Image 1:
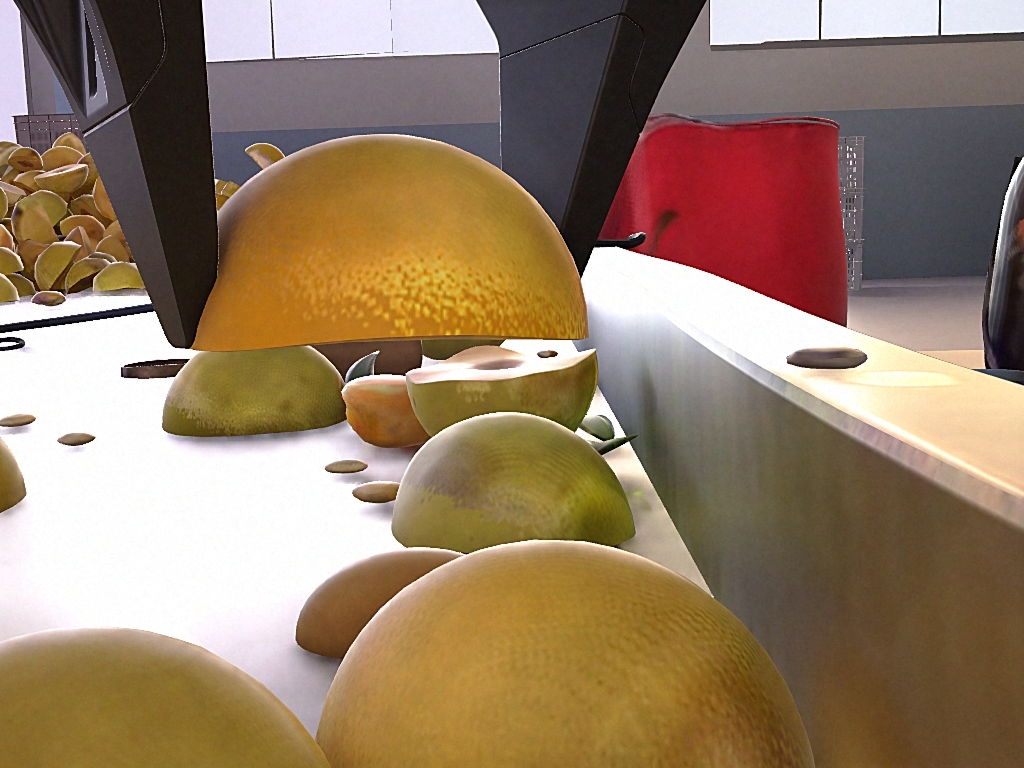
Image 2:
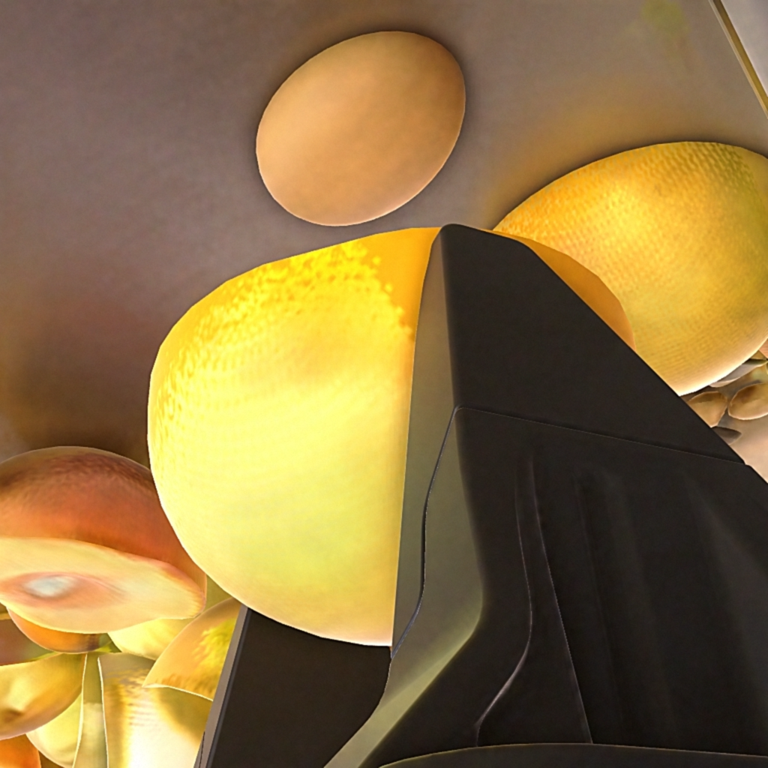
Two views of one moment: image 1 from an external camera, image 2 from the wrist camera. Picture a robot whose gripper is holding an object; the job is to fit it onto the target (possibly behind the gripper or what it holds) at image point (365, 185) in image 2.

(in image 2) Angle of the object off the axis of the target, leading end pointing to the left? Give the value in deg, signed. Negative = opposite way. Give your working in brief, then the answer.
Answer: Leading end at [394, 395]
10 mm back along its center line: [400, 456]
If it were straight, that would be at [401, 459]
The difference has a component of 0.8 px to the left
At about 7.63 px/mm, that's 0.8 / 7.63 = 0.1 mm
Its back end leans asin(0.1 / 10) = 1° that way, so its leading end points to the right
Answer: -1
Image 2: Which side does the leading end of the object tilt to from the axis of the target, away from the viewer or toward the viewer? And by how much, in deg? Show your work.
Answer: If it were straight, the object would be seen about 58° from end-on
It's seen about 54° from end-on
Its back end leans 58 - 54 = 4° toward the viewer, so its leading end points away from the viewer
Answer: 4° away
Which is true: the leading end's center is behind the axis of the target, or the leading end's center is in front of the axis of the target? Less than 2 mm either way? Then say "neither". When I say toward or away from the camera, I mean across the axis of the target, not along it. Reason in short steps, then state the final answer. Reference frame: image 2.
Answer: Image 2: leading end at [394, 395], target at [365, 185]
Image 1: leading end at [385, 343], target at [408, 553]
Let g be the gap along the axis, d the offset away from image 2's camera, and s the offset to the right in image 2
s ≈ 0.7 mm
In image 2 it looks 28.5 mm out along the axis: 0.7 g + 0.71 d = 28.5
In image 1 it looks 33.7 mm out along the axis: 0.96 g - 0.22 d - 0.17 s = 33.7
Solving: g = 36.2 mm, d = 4.4 mm
Answer: Behind
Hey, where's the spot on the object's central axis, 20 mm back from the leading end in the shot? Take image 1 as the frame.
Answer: [383, 219]
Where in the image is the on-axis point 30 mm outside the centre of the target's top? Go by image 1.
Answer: [399, 378]
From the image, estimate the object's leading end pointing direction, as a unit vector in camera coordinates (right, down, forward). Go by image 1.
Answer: [0.01, 1.00, 0.08]
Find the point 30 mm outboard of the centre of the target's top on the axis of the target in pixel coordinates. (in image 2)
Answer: [383, 341]
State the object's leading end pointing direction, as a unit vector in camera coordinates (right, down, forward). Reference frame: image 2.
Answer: [-0.07, -0.79, 0.60]
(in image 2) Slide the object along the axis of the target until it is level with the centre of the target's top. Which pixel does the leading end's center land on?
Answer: [372, 203]
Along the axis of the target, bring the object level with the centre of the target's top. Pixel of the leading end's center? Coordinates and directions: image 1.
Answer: [396, 560]
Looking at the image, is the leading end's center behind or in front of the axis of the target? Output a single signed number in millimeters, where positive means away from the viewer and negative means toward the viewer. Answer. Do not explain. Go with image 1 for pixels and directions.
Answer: -3.8
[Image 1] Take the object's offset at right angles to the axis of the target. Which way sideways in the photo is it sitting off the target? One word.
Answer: left
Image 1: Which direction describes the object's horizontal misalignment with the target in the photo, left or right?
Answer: Left
